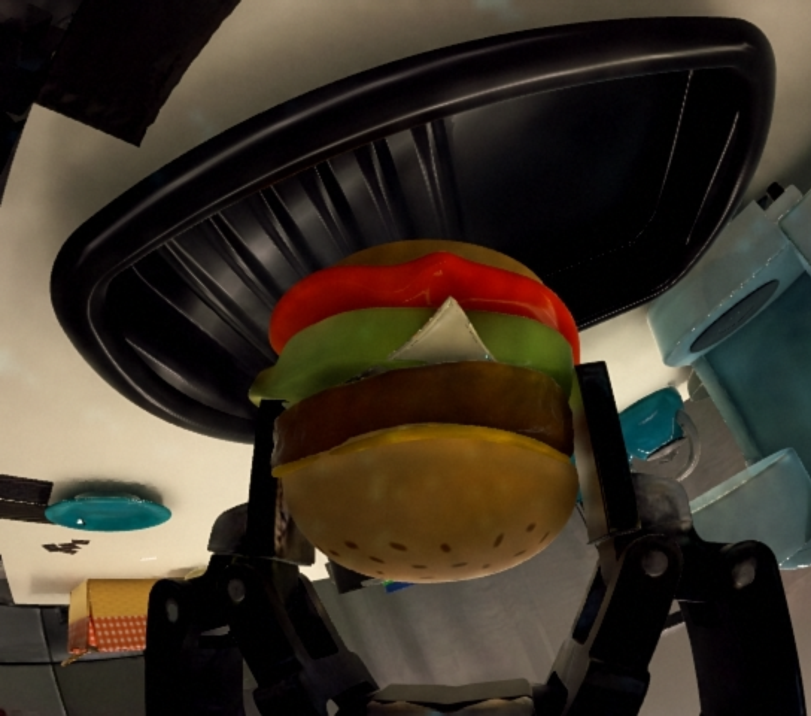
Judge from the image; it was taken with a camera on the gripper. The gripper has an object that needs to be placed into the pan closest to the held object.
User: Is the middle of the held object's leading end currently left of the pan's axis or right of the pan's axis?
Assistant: left
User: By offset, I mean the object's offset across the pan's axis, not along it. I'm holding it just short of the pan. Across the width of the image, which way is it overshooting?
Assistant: To the left.
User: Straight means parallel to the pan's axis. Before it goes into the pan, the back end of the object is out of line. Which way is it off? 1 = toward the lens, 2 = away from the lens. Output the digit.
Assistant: 1
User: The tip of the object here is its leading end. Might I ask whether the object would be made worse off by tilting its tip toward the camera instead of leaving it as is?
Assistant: No
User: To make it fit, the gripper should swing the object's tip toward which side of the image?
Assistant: Left
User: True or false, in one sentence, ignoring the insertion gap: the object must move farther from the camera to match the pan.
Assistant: True, it must move farther from the camera.
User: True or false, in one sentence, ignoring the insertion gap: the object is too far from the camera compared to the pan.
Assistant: False, it is not too far from the camera.
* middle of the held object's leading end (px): (427, 327)
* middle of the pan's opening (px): (479, 280)
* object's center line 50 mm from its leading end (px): (435, 517)
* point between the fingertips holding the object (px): (429, 375)
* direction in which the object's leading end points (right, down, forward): [-0.08, -0.88, 0.47]
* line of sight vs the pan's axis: 56°
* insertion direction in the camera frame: [-0.38, -0.82, 0.43]
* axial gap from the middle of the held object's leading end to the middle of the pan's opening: 18 mm
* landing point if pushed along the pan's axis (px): (407, 278)
